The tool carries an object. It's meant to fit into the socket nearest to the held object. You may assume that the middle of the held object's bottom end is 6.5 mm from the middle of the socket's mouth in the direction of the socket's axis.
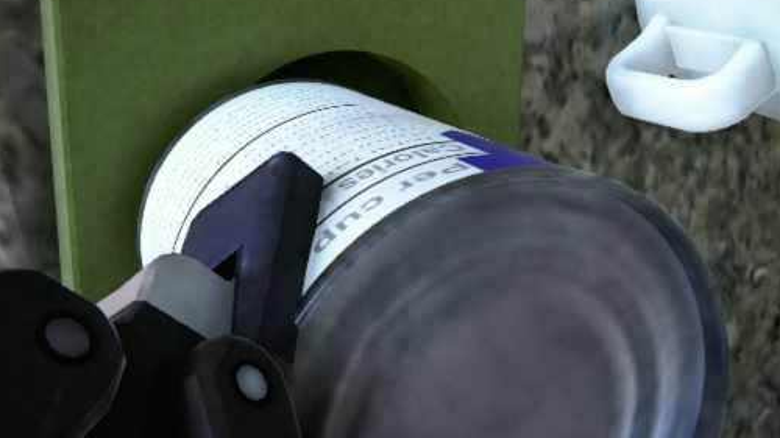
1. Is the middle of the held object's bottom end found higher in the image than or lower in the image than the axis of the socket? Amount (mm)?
lower, 4.6 mm
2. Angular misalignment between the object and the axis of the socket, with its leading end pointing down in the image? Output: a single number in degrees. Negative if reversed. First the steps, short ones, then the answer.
Leading end at (298, 229)
50 mm back along its center line: (366, 293)
If it were straight, that would be at (376, 300)
The difference has a component of 8.1 px up in the image
At about 4.72 px/mm, that's 8.1 / 4.72 = 1.7 mm
Its back end leans asin(1.7 / 50) = 2° that way, so its leading end points down in the image
Answer: 2
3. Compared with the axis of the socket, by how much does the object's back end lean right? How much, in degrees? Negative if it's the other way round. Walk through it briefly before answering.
Leading end at (298, 229)
50 mm back along its center line: (366, 293)
If it were straight, that would be at (376, 300)
The difference has a component of 9.5 px left
At about 4.83 px/mm, that's 9.5 / 4.83 = 2.0 mm
Its back end leans asin(2.0 / 50) = 2° that way, so its leading end points right
Answer: -2
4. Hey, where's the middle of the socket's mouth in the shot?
(344, 196)
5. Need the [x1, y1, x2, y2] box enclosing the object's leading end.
[136, 78, 436, 372]
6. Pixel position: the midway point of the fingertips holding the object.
(432, 302)
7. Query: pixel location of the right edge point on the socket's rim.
(472, 177)
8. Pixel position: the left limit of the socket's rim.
(194, 218)
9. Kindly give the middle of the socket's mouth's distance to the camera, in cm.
23.1 cm
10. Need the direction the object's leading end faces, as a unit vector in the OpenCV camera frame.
[-0.45, -0.18, 0.87]
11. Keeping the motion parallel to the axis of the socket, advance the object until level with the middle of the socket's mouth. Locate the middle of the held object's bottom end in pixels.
(290, 221)
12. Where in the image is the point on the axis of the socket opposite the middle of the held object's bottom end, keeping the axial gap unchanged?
(353, 202)
